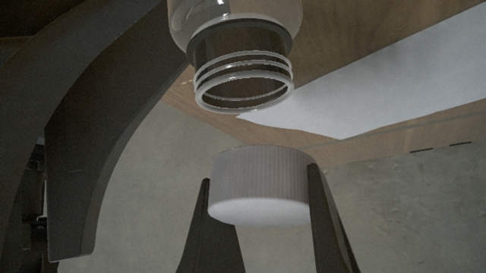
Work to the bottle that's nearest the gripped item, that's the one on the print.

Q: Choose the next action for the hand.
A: Swing the gripped item's back end 8° right and 12° away from the camera, pivoting on its leading end. Move the gripped item 2.7 mm left and 13.7 mm toward the camera. Then guide it straight on.
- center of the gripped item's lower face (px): (261, 165)
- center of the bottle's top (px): (245, 97)
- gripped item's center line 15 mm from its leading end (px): (260, 206)
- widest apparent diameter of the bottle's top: 99 px
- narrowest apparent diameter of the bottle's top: 38 px
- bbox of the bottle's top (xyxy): [195, 75, 294, 115]
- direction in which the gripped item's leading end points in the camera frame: [0.04, -0.89, 0.45]
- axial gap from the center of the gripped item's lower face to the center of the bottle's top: 20.5 mm
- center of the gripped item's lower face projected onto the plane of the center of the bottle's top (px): (254, 110)
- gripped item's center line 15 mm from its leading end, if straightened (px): (266, 208)
